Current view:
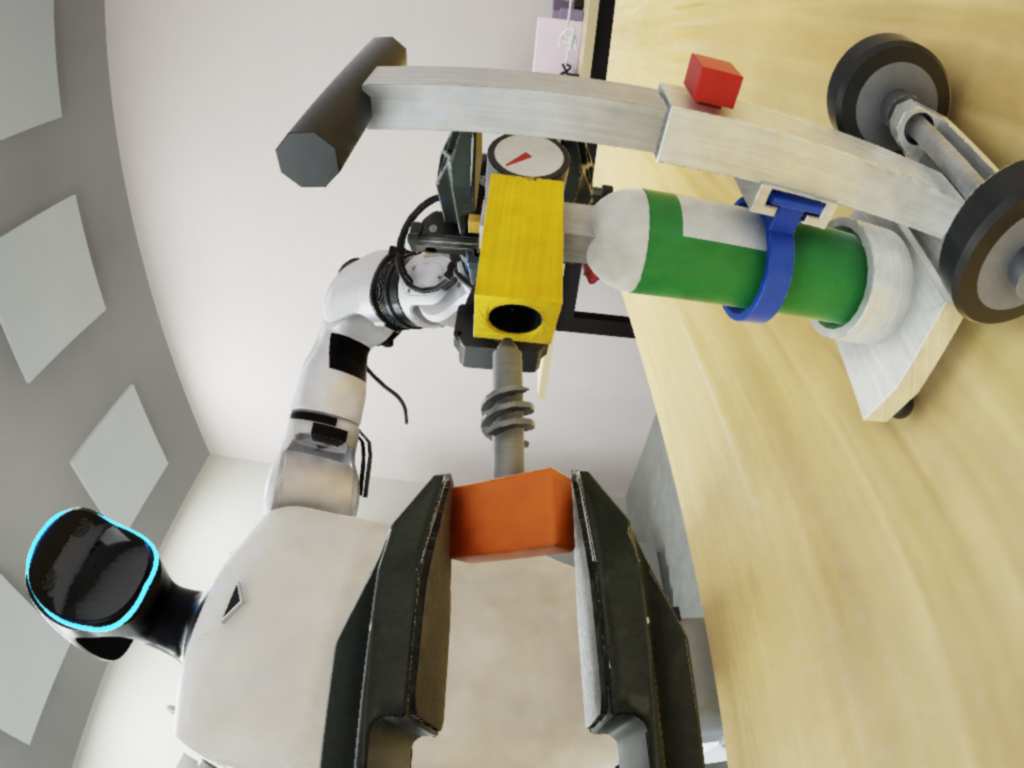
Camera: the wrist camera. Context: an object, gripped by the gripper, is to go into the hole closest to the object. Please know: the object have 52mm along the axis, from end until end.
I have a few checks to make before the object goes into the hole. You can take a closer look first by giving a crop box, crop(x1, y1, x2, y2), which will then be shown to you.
crop(440, 270, 620, 450)
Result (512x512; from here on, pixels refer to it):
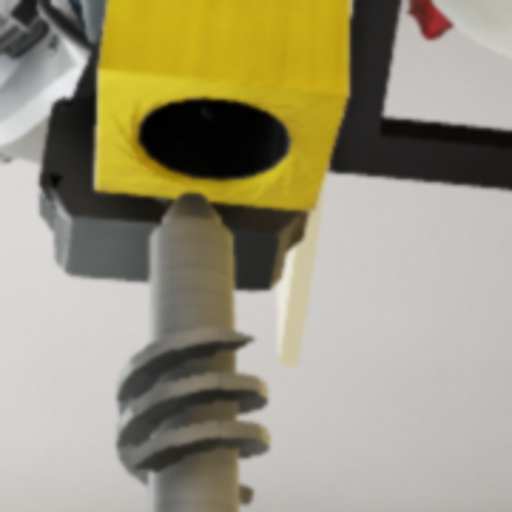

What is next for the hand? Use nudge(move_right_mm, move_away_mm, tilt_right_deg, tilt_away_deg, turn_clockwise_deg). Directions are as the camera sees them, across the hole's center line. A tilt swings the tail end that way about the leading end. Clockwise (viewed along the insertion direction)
nudge(1.5, -3.8, -4, 4, 0)

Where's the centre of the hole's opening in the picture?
[212, 145]

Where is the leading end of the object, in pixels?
[191, 198]

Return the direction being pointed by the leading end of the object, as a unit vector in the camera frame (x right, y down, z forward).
[-0.01, -0.87, 0.49]

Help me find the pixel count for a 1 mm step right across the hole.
11.9

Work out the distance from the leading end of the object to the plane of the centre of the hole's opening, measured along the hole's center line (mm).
3.1 mm

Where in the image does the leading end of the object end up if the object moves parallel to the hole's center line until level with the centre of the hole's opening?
[193, 167]

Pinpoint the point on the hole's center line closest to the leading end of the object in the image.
[210, 176]

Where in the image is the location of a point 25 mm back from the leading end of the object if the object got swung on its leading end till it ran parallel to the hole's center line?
[172, 474]

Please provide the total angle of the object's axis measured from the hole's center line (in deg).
5 degrees
